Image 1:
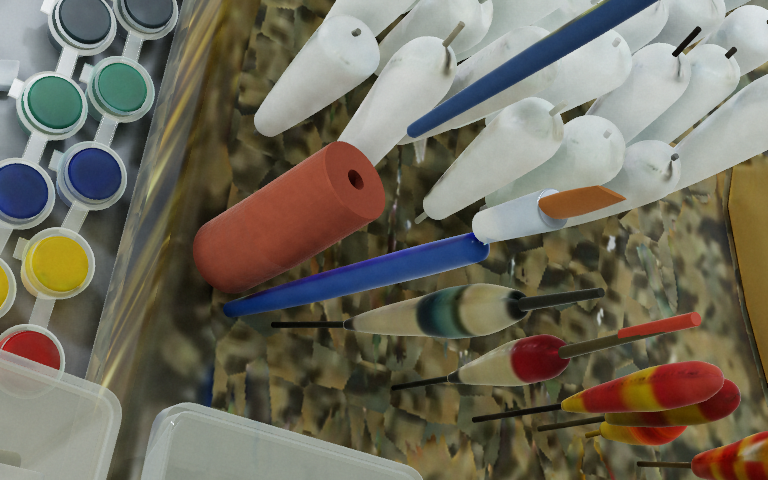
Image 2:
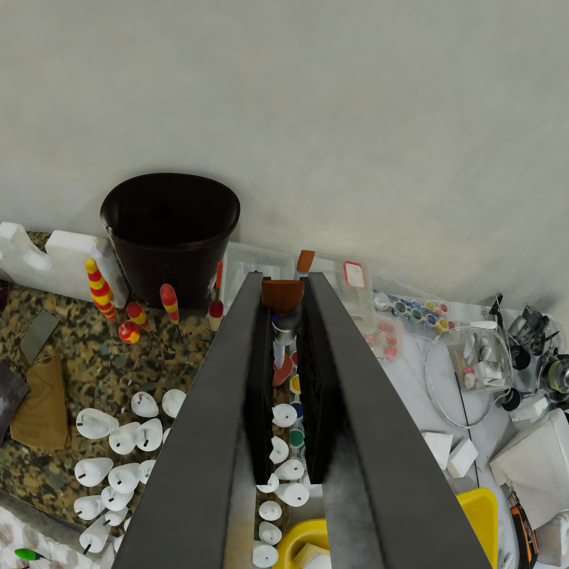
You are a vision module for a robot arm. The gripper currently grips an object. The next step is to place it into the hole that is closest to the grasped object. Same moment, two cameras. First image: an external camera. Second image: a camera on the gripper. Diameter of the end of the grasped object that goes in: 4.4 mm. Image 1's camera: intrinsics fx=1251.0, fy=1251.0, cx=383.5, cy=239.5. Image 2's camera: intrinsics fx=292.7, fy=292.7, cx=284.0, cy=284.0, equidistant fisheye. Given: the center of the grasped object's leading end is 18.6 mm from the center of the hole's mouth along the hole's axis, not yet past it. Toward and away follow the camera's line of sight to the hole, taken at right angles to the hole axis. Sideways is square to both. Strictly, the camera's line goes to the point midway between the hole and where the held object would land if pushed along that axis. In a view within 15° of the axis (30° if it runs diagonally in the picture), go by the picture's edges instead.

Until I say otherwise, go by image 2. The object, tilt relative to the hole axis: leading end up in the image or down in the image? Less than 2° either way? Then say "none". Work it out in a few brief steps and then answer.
Leading end at (279, 367)
50 mm back along its center line: (278, 357)
If it were straight, that would be at (273, 365)
The difference has a component of 7.8 px up in the image
At about 2.01 px/mm, that's 7.8 / 2.01 = 3.9 mm
Its tail end leans asin(3.9 / 50) = 4° that way, so its leading end points down in the image
Answer: down
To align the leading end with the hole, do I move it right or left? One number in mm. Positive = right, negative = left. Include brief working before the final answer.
Leading end at (279, 367), hole at (277, 365)
Gap along the axis ≈ 18.6 mm
Pushed straight in, it lands at (280, 367)
Its miss has a component of 2.7 px right
Scale that way ≈ 1.38 px/mm
Offset = 2.7 / 1.38 = 2.0 mm
Answer: -2.0
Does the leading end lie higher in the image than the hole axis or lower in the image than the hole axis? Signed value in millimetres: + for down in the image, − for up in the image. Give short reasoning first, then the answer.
Leading end at (279, 367), hole at (277, 365)
Gap along the axis ≈ 18.6 mm
Pushed straight in, it lands at (280, 367)
Its miss has a component of 2.1 px down in the image
Scale that way ≈ 1.37 px/mm
Offset = 2.1 / 1.37 = 1.5 mm
Answer: 1.5
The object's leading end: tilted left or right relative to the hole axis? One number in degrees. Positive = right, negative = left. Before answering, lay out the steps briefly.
Leading end at (279, 367)
50 mm back along its center line: (278, 357)
If it were straight, that would be at (273, 365)
The difference has a component of 5.8 px right
At about 2.03 px/mm, that's 5.8 / 2.03 = 2.9 mm
Its tail end leans asin(2.9 / 50) = 3° that way, so its leading end points left
Answer: -3
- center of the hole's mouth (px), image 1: (355, 179)
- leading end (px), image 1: (408, 133)
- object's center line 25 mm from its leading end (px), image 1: (490, 83)
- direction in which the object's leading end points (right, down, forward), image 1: [-0.70, 0.38, 0.61]
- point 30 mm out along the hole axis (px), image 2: (274, 364)
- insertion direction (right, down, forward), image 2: [0.04, 0.29, 0.96]
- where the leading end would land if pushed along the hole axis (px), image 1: (349, 170)
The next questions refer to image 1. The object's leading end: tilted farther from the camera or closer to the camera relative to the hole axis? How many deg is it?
5° farther
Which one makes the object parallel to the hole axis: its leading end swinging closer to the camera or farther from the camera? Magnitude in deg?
5° closer
